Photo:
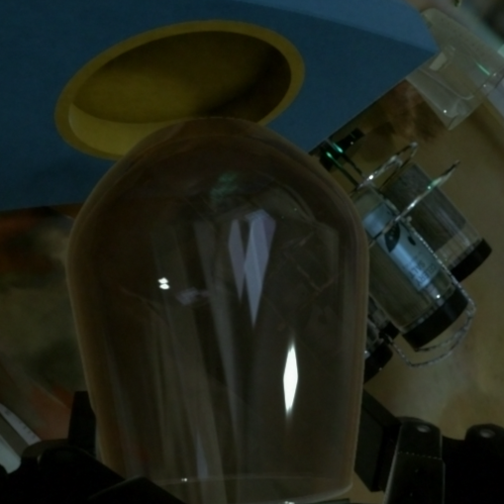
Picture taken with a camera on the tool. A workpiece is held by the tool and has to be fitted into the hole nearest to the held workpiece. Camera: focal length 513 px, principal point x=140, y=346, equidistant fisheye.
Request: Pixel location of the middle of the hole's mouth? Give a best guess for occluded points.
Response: x=182, y=103

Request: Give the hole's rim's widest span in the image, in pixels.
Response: 227

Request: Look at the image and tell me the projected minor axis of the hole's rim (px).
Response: 116

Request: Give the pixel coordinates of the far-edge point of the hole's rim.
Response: x=196, y=148

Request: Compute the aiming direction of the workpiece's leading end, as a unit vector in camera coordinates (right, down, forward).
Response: [-0.04, -0.99, 0.15]

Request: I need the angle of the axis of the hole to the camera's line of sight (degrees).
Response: 59

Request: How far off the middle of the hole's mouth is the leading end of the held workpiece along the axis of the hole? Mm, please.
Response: 22 mm

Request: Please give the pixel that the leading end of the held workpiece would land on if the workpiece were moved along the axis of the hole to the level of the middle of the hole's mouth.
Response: x=191, y=102

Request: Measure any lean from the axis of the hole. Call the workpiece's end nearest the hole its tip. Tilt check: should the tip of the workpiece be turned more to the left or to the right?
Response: left

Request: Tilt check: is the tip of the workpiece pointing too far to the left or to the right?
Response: right

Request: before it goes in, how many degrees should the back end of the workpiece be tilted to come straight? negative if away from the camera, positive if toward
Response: -6°
